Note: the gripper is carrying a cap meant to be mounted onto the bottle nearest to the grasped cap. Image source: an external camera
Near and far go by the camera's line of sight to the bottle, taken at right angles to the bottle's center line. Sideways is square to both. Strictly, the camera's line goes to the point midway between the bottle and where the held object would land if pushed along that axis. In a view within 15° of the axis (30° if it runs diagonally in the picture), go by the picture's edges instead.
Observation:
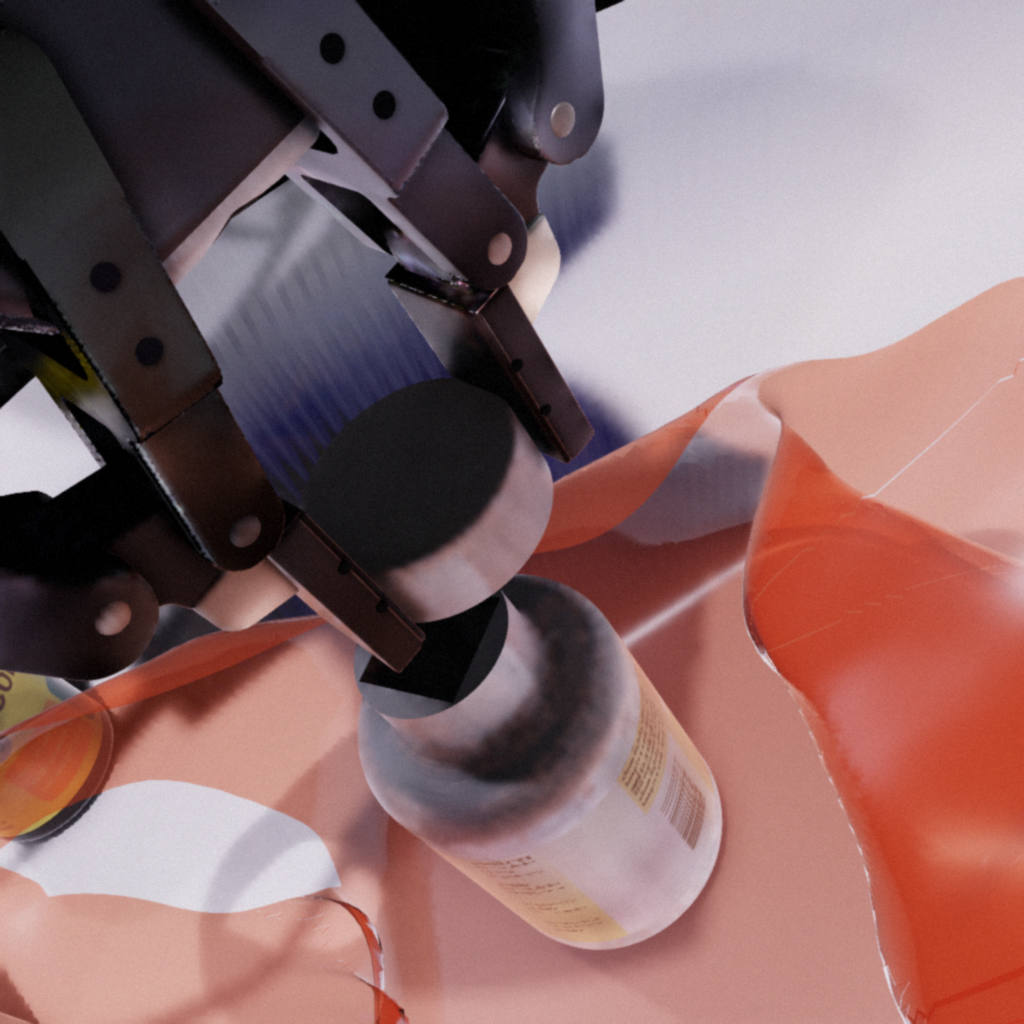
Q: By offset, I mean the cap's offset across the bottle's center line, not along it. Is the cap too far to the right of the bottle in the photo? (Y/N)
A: Y

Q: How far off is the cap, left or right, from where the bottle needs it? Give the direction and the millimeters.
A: 15.4 mm right

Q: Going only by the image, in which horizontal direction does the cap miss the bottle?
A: Rightward

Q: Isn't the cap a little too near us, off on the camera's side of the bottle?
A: No
